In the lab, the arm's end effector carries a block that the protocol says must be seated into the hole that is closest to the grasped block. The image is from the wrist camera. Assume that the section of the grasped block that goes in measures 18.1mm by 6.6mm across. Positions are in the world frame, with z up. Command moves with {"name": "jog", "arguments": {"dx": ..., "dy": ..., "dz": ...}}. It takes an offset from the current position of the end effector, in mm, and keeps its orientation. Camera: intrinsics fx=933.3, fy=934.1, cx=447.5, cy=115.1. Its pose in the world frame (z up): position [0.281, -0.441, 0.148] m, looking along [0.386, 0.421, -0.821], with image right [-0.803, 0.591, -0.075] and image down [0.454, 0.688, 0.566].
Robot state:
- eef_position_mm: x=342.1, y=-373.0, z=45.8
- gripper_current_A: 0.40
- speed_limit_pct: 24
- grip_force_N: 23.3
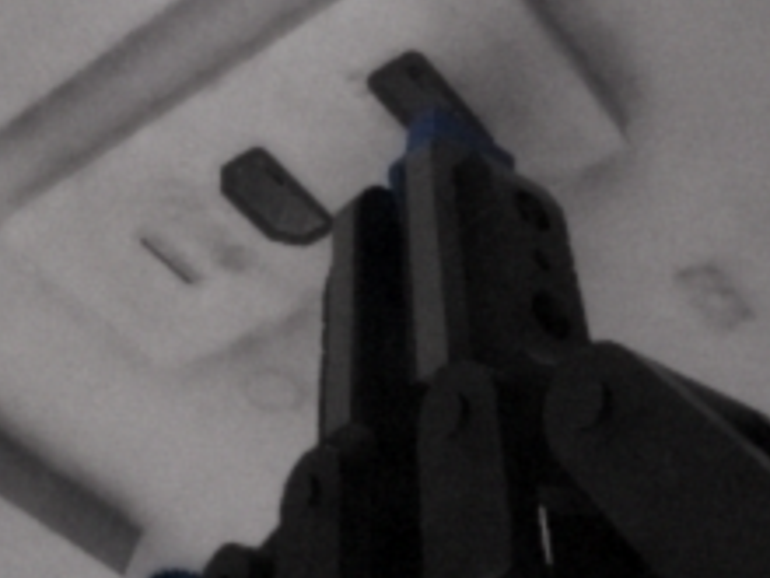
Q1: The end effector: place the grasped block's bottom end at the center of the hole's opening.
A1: {"name": "jog", "arguments": {"dx": 4.9, "dy": -3.5, "dz": -7.8}}
